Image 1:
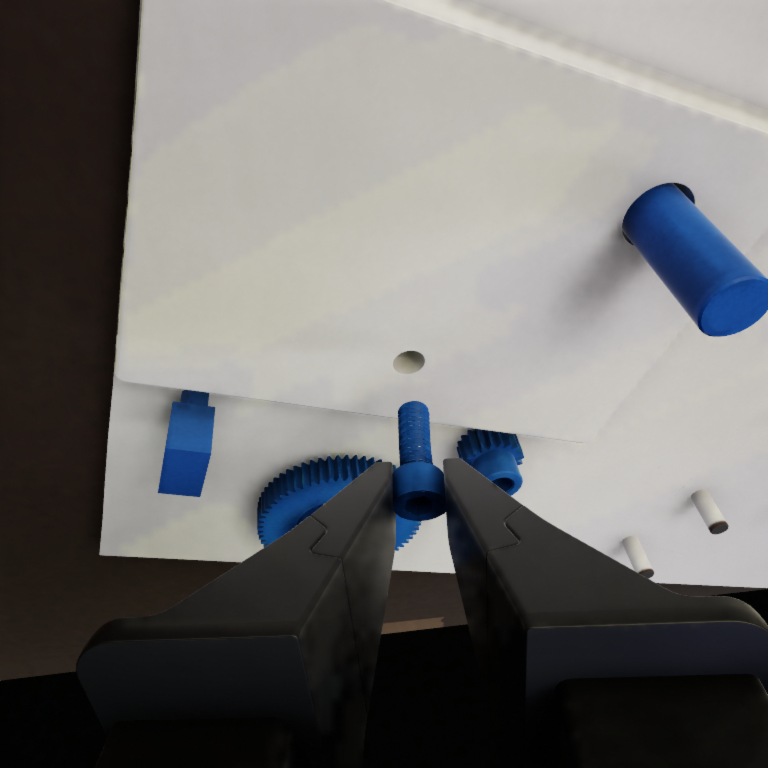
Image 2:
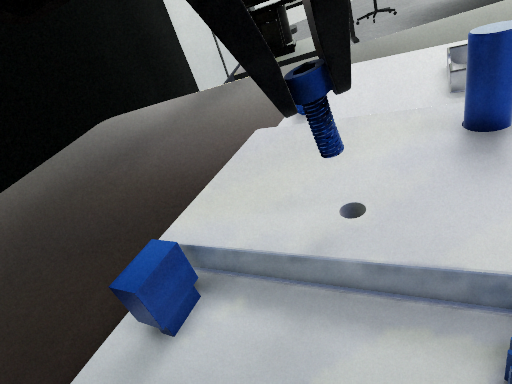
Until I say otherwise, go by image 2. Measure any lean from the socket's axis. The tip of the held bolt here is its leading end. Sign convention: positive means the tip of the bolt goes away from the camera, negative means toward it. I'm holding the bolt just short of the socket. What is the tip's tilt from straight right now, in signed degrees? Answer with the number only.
2
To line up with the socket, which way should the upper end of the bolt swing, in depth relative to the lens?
Away from the lens
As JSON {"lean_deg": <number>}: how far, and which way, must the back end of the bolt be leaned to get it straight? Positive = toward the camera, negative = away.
{"lean_deg": -2}
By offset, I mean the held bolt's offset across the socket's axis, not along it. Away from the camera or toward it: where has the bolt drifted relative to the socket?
Away from it
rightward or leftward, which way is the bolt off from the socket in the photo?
leftward
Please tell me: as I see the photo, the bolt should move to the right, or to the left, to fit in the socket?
To the right
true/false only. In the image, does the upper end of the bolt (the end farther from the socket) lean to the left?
true
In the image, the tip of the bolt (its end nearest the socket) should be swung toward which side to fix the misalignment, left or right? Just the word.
left
